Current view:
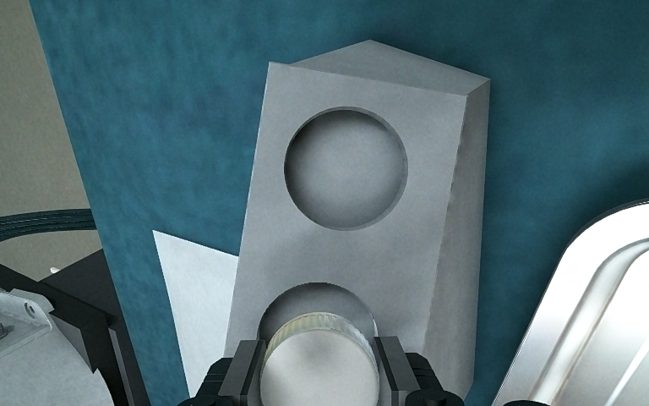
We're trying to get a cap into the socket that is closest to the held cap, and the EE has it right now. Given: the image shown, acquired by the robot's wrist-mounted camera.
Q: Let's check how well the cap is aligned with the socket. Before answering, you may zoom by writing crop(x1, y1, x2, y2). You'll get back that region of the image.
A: crop(200, 166, 440, 406)
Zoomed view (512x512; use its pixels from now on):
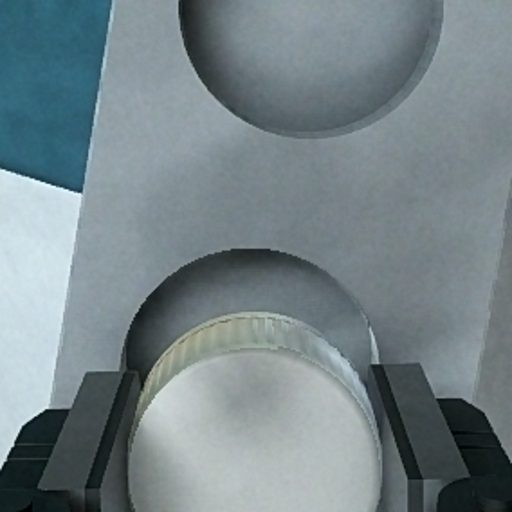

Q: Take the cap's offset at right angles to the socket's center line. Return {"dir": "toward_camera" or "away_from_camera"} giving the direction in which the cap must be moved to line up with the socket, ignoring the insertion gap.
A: {"dir": "toward_camera"}

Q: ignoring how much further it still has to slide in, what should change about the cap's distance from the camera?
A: make it closer

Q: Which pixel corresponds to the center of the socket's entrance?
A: [250, 377]

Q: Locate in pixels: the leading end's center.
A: [254, 429]

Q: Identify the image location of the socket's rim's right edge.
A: [380, 372]

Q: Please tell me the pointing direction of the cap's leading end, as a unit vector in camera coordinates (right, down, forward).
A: [-0.01, -0.02, 1.00]

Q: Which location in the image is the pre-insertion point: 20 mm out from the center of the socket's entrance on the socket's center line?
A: [251, 426]

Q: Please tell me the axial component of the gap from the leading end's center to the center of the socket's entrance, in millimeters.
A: 12

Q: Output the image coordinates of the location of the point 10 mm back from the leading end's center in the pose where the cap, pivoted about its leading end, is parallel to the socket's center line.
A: [255, 458]

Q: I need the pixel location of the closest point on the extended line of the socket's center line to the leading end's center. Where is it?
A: [250, 406]

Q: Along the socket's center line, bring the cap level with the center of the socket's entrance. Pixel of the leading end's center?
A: [253, 398]
